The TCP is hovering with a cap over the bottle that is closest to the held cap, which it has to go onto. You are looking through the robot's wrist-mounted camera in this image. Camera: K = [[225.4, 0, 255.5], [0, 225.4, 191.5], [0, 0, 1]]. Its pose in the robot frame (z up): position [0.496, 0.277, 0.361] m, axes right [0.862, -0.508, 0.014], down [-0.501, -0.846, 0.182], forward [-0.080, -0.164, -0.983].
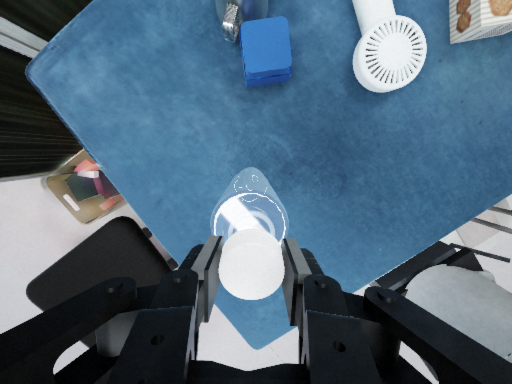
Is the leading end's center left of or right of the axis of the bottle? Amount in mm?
0 mm
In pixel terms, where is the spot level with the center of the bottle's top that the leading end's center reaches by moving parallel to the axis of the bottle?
(252, 234)
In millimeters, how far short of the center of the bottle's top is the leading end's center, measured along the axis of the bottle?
31 mm
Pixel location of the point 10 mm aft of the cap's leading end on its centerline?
(251, 267)
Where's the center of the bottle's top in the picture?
(251, 234)
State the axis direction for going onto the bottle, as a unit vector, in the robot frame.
[0.00, 0.00, -1.00]
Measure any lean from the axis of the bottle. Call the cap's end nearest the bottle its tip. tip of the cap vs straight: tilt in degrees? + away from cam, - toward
-5°
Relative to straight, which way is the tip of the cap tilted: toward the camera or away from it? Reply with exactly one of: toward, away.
toward
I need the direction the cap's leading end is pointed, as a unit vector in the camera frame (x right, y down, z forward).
[-0.01, -0.27, 0.96]
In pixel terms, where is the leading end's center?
(251, 256)
